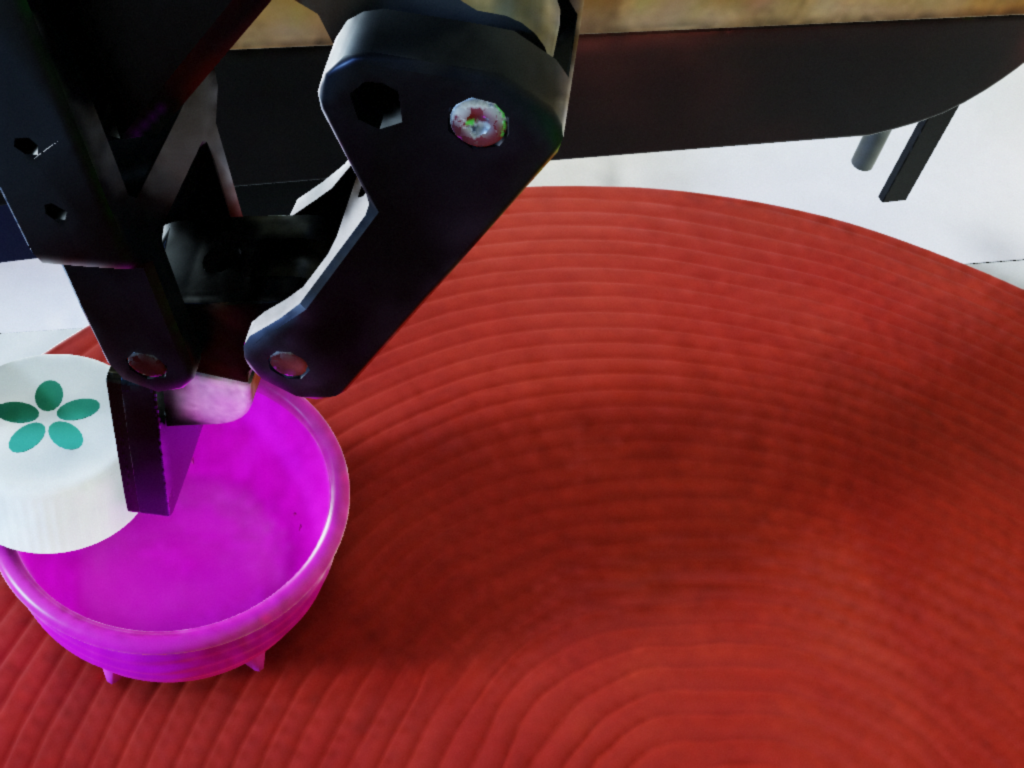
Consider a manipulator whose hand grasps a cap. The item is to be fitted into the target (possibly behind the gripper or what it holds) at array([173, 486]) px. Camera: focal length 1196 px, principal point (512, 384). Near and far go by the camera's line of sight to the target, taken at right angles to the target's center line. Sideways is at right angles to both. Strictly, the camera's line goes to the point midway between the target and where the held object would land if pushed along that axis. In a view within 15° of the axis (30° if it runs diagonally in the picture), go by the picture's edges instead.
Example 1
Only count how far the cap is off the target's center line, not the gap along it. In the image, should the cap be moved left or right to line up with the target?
Right
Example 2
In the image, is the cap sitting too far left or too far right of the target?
Left
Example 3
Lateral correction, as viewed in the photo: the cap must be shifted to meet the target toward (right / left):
Right
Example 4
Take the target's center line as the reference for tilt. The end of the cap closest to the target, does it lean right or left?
It leans left.
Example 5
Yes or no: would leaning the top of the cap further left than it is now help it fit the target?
yes
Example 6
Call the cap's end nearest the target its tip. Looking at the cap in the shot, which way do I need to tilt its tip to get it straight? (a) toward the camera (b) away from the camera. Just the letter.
b
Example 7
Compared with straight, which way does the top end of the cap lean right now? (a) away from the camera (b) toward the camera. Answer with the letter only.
a
